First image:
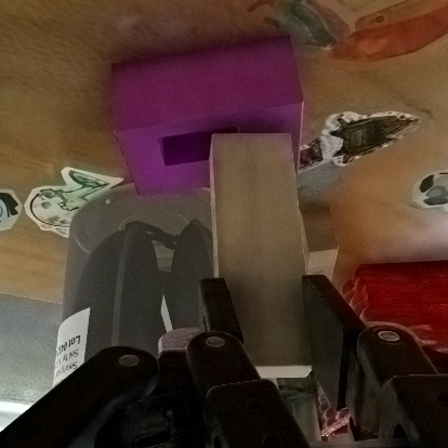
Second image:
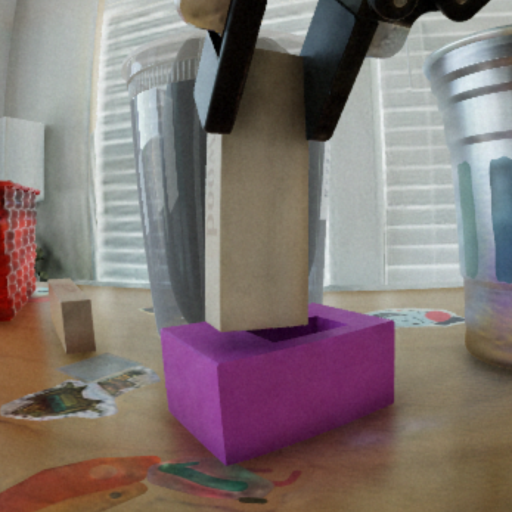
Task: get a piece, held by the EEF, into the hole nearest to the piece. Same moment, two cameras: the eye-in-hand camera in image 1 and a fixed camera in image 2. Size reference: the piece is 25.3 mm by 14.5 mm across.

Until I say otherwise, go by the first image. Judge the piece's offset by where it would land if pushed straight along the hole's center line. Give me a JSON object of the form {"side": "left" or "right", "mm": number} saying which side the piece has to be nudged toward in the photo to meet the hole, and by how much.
{"side": "left", "mm": 16.0}
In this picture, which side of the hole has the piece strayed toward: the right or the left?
It has strayed toward the right.
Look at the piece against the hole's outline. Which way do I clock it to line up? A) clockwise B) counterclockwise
B
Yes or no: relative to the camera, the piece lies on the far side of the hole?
No
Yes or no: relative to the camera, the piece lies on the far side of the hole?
No
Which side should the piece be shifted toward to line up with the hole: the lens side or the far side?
the far side
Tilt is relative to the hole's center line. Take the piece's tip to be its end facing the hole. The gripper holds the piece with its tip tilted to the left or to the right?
The tip is tilted to the right.
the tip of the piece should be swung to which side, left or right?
left
